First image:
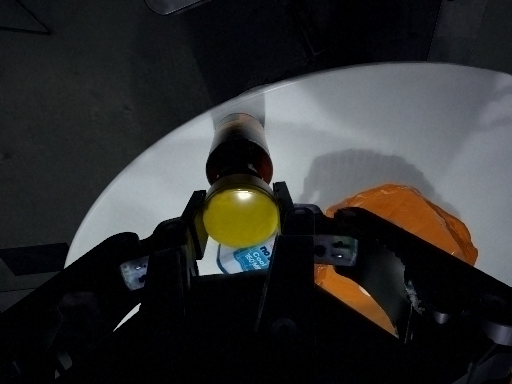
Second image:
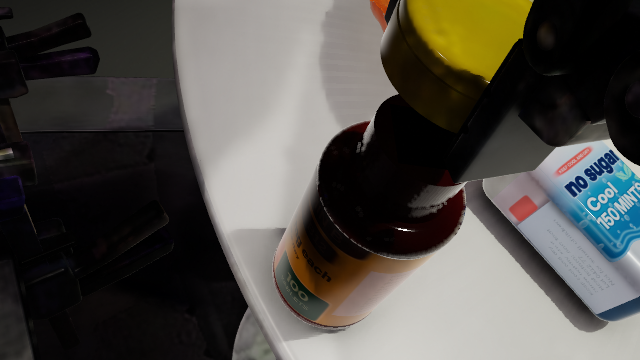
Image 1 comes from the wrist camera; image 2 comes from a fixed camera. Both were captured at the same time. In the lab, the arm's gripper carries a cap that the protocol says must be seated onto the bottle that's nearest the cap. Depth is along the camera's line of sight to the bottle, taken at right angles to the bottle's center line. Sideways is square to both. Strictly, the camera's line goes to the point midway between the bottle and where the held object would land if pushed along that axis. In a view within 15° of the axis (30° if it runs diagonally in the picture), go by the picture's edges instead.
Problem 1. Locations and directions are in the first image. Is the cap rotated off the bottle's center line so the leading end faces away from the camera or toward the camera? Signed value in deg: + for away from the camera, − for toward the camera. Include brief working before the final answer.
If it were straight, the cap would be seen about 34° from end-on
It's seen about 35° from end-on
Its tail end leans 35 - 34 = 1° away from the camera, so its leading end points toward the camera
=> -1
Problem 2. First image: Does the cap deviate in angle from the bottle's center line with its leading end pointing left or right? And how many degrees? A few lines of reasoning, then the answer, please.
Leading end at (240, 204)
10 mm back along its center line: (240, 215)
If it were straight, that would be at (240, 215)
The difference has a component of 0.1 px right
At about 1.89 px/mm, that's 0.1 / 1.89 = 0.1 mm
Its tail end leans asin(0.1 / 10) = 1° that way, so its leading end points left
=> Left, 1°
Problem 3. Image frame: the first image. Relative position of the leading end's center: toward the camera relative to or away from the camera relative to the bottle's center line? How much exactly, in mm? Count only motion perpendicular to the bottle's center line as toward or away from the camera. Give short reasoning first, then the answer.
The first image: leading end at (240, 204), bottle at (239, 189)
The second image: leading end at (457, 72), bottle at (428, 137)
Let g be the gap along the axis, d the offset away from the first image's camera, and s the offset to the right in the first image
s ≈ 0.5 mm
In the first image it looks 8.8 mm out along the axis: 0.51 g + 0.86 d = 8.8
In the second image it looks 16.3 mm out along the axis: 0.73 g + 0.45 d + 0.52 s = 16.3
Solving: g = 24.7 mm, d = -4.4 mm
=> Toward, 4.4 mm
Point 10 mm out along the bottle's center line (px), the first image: (239, 197)
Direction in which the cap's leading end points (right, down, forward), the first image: [-0.06, -0.54, 0.84]
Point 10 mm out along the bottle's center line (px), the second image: (445, 114)
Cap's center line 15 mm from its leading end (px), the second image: (492, 23)
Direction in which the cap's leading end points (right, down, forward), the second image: [-0.29, 0.53, 0.80]
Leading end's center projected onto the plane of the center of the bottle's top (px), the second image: (414, 134)
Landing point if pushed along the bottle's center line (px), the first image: (240, 183)
